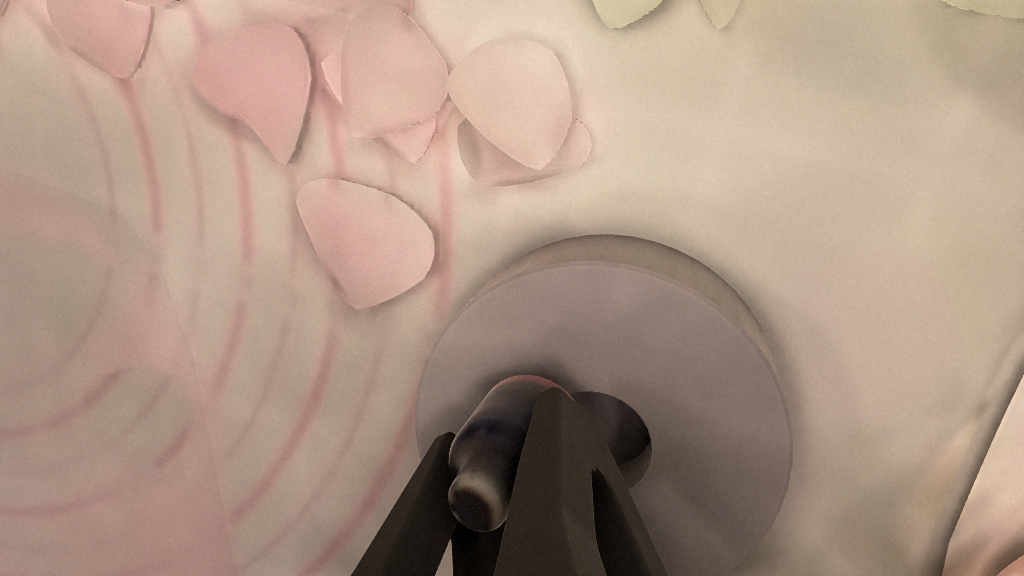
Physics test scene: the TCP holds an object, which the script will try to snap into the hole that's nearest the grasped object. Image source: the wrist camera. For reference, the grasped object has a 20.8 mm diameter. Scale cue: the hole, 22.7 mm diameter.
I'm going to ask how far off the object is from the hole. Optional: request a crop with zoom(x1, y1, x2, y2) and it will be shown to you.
zoom(390, 196, 770, 576)
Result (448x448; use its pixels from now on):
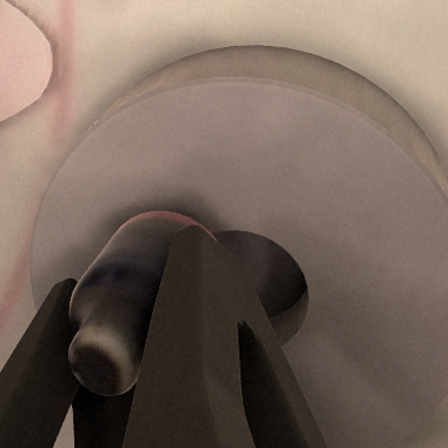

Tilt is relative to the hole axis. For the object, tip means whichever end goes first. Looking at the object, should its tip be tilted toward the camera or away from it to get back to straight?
toward

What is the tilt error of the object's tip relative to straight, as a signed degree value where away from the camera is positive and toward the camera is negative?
+2°

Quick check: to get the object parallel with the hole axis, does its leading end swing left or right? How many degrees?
left, 5°

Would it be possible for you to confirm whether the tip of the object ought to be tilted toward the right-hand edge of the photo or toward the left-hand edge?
It ought to be tilted toward the left-hand edge.

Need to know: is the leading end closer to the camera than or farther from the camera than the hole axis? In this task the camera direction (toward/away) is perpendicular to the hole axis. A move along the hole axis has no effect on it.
closer

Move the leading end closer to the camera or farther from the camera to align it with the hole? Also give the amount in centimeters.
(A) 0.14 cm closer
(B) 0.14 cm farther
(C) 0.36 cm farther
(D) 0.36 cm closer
B
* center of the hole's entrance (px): (238, 294)
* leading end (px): (167, 270)
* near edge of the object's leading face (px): (187, 214)
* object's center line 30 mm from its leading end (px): (103, 361)
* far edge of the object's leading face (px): (148, 324)
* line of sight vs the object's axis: 28°
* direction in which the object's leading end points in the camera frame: [0.30, -0.21, 0.93]

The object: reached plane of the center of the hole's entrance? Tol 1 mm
no
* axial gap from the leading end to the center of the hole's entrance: 0.39 cm
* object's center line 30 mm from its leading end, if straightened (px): (120, 374)
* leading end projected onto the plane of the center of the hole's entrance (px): (172, 260)
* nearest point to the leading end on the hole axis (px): (235, 305)
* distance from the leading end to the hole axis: 1.21 cm
